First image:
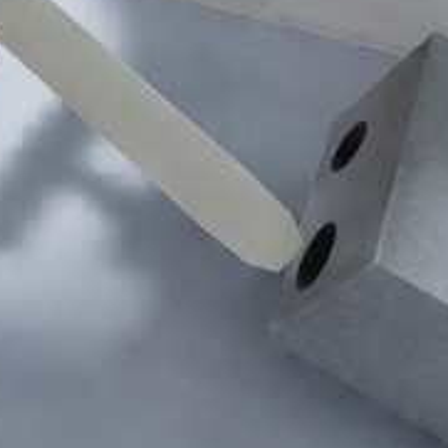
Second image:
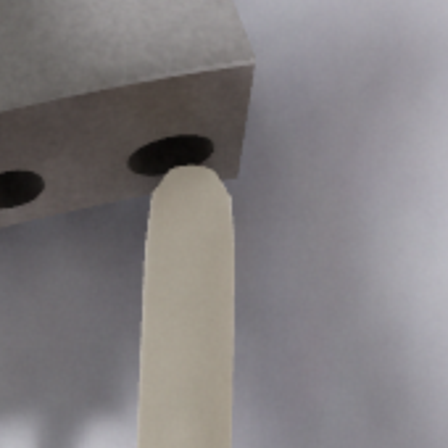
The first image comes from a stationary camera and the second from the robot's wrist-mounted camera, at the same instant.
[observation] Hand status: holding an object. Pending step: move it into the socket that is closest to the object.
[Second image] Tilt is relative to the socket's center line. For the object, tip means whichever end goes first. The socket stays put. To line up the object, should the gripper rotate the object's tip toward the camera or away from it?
Rotate the tip 3.2° toward the camera.
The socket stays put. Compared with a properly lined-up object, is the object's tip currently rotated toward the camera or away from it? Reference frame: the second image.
The tip is rotated 3.2° away from the camera.
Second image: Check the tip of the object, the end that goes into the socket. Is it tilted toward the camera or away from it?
Away from it
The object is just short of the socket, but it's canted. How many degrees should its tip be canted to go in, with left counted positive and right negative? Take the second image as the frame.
+15.0°
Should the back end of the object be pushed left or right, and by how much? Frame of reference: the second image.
Right, 15.0°
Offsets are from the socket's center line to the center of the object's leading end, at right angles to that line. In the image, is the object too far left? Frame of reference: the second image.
No
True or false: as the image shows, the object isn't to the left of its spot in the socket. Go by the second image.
True
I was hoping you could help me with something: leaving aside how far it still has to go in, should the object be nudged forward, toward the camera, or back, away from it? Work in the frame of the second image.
forward
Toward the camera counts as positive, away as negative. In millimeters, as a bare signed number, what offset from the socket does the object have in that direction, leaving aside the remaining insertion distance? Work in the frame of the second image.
-1.0
